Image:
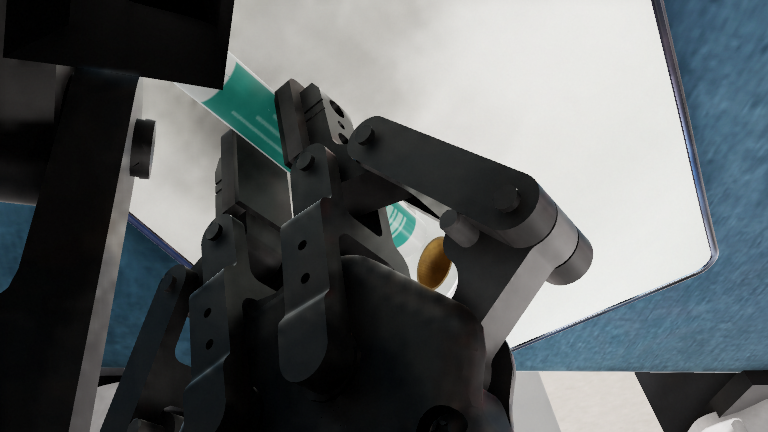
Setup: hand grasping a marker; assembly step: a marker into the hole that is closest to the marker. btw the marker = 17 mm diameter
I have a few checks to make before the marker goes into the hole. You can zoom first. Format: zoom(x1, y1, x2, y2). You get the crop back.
zoom(350, 180, 490, 320)
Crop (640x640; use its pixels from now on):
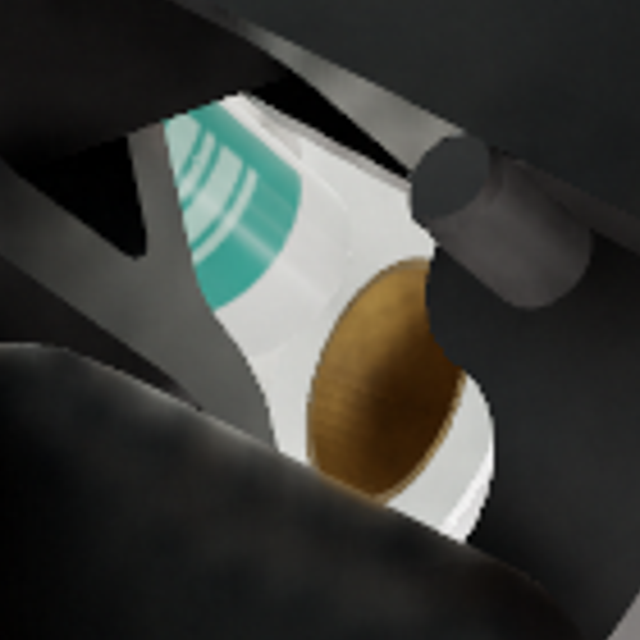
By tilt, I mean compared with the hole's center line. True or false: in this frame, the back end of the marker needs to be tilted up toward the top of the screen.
False
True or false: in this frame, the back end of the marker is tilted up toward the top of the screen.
True
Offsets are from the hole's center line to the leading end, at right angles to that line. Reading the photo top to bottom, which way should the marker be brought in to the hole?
Toward the bottom
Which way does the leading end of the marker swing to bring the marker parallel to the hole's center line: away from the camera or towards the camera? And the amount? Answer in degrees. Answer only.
Towards, 11 degrees
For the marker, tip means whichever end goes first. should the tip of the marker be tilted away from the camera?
no
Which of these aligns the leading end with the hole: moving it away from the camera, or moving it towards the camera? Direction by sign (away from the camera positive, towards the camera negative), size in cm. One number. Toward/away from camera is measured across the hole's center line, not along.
-0.50
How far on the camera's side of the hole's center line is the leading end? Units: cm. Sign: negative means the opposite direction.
-0.50
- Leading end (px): (269, 271)
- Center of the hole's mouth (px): (385, 382)
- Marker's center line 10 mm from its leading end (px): (196, 210)
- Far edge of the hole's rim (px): (324, 358)
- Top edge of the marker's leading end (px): (321, 184)
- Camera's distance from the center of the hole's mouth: 24.9 cm
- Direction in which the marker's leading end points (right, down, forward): [0.61, 0.51, 0.61]
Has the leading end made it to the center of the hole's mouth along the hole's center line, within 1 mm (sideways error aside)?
No
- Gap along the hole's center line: 1.12 cm
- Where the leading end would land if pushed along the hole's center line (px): (375, 312)
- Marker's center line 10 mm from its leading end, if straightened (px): (170, 233)
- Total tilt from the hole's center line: 18 degrees
